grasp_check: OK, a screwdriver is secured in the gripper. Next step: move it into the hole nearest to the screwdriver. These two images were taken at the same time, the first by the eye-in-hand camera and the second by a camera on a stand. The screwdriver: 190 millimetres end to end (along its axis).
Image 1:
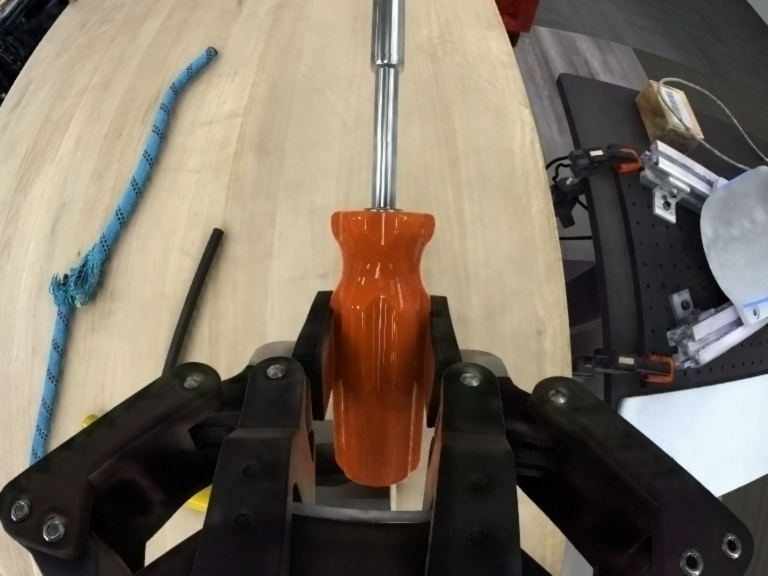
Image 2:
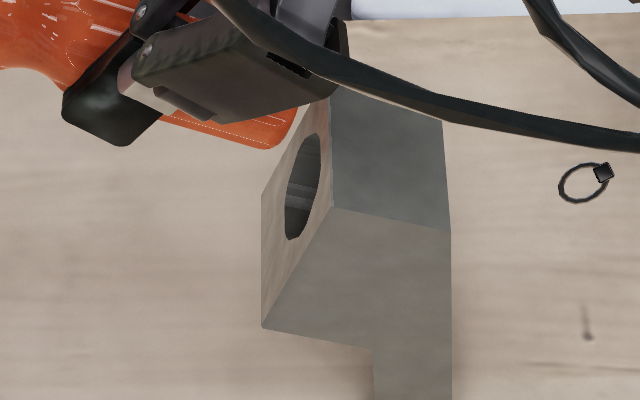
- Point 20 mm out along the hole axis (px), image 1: [321, 420]
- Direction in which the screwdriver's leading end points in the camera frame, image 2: [0.93, 0.27, 0.24]
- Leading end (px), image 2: [291, 103]

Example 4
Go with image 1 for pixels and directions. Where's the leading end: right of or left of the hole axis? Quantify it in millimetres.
Right, 18.1 mm

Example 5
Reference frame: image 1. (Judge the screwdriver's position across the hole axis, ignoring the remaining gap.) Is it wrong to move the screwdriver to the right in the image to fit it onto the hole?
Yes
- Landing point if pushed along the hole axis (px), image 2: [313, 108]

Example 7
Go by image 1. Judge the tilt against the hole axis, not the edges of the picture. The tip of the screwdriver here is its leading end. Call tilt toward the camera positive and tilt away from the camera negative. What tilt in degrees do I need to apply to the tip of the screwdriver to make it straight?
+2°

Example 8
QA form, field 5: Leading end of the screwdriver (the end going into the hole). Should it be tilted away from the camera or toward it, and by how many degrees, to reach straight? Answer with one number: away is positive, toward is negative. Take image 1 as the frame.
-2°
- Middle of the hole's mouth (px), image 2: [302, 186]

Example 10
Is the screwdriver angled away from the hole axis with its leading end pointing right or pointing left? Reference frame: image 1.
Left

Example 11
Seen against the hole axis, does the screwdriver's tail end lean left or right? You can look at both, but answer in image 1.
Right
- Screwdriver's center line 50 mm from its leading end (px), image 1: [380, 332]
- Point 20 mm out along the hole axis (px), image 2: [232, 171]
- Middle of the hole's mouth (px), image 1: [328, 463]
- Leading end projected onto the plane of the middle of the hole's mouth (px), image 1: [378, 479]
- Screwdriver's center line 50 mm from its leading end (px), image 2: [117, 50]

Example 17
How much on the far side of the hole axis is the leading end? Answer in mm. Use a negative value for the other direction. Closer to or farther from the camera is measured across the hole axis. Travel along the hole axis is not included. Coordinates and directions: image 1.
-13.5

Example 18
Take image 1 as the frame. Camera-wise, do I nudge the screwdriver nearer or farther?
farther
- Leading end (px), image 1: [377, 465]

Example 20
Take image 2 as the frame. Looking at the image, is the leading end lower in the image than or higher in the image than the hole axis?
Higher
